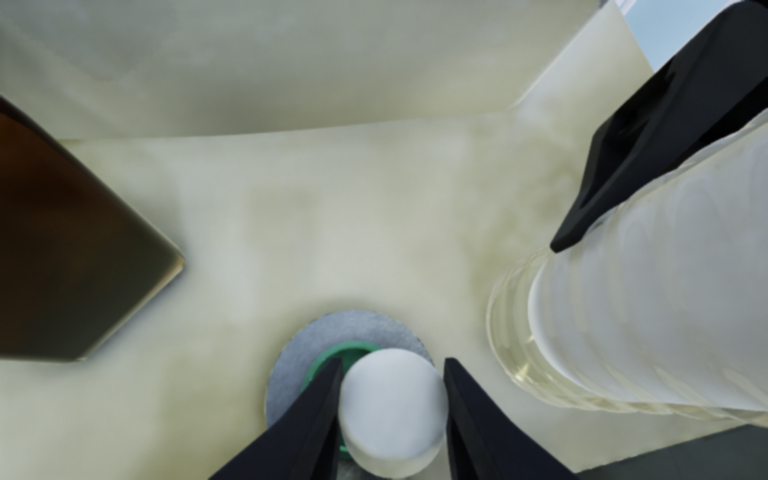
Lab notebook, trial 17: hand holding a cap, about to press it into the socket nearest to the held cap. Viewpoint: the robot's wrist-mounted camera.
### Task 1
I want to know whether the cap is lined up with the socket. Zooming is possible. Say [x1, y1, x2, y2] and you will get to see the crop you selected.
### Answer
[250, 230, 500, 480]
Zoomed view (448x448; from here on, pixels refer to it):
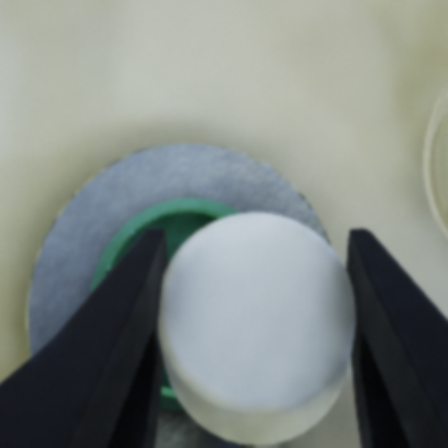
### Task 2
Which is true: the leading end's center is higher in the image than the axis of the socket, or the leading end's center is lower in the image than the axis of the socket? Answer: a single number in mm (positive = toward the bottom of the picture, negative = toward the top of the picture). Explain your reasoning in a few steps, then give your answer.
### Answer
Leading end at (256, 338), socket at (189, 298)
Gap along the axis ≈ 16.3 mm
Pushed straight in, it lands at (242, 330)
Its miss has a component of 31.9 px toward the bottom of the picture
Scale that way ≈ 5.82 px/mm
Offset = 31.9 / 5.82 = 5.5 mm
Answer: 5.5
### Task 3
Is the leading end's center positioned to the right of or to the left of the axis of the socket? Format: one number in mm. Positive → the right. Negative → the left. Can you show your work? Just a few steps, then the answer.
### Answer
Leading end at (256, 338), socket at (189, 298)
Gap along the axis ≈ 16.3 mm
Pushed straight in, it lands at (242, 330)
Its miss has a component of 53.5 px to the right
Scale that way ≈ 5.29 px/mm
Offset = 53.5 / 5.29 = 10.1 mm
Answer: 10.1
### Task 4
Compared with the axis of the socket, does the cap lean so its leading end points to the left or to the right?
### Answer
Right
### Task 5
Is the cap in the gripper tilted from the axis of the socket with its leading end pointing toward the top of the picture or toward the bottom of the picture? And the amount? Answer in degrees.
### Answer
25° down
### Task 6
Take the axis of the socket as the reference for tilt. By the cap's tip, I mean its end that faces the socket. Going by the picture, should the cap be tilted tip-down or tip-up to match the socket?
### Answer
tip-up
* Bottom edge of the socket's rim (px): (186, 397)
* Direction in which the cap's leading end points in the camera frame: [0.03, 0.72, 0.69]
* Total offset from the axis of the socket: 11.5 mm
